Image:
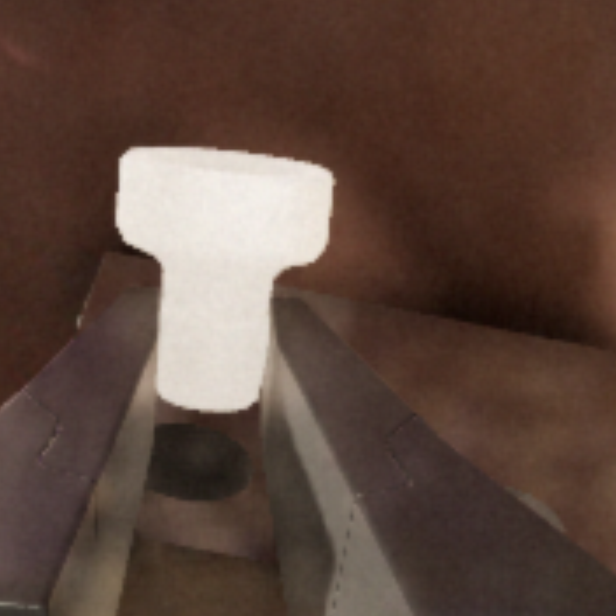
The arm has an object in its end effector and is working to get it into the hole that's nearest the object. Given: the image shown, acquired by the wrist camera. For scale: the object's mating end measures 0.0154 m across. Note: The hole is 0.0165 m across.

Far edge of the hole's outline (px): (194, 424)
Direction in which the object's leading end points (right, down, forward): [-0.10, 0.96, 0.27]
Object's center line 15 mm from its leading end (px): (218, 275)
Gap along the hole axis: 9 mm
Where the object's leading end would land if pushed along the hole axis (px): (195, 461)
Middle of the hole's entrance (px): (188, 460)
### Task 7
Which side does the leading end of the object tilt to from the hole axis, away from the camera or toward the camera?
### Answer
Toward
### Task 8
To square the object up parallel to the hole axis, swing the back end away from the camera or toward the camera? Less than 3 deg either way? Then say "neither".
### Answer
Toward
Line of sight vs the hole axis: 55 deg
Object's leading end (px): (206, 397)
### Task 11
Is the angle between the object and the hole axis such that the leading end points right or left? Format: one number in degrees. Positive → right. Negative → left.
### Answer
5
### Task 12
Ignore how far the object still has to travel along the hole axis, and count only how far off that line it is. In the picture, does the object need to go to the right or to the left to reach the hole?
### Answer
It needs to go to the left.
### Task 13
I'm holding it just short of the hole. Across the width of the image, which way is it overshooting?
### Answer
To the right.
